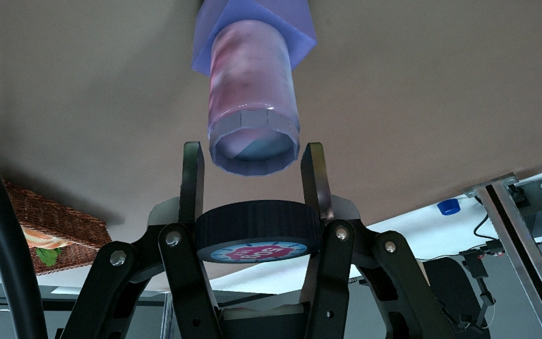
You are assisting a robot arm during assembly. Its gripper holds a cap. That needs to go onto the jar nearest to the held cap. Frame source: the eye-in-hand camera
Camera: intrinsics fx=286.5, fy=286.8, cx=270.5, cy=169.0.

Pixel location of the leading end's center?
[257, 220]
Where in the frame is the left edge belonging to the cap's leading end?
[197, 225]
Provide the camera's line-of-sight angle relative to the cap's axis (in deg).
73 degrees
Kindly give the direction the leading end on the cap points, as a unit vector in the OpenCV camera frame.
[-0.08, -0.89, 0.45]
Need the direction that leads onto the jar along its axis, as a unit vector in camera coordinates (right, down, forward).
[-0.07, -0.85, 0.52]
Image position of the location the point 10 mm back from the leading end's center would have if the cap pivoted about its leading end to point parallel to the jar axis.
[259, 243]
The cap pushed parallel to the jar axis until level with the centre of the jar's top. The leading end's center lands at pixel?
[254, 151]
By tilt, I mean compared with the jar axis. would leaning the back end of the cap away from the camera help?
no
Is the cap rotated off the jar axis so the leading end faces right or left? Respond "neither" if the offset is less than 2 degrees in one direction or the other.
neither
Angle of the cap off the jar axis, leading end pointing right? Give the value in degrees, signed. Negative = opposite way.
-1
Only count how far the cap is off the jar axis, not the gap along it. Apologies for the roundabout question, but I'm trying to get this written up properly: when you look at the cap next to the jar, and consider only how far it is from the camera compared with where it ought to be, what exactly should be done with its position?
Move it farther from the camera
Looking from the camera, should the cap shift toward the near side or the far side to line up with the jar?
Far side
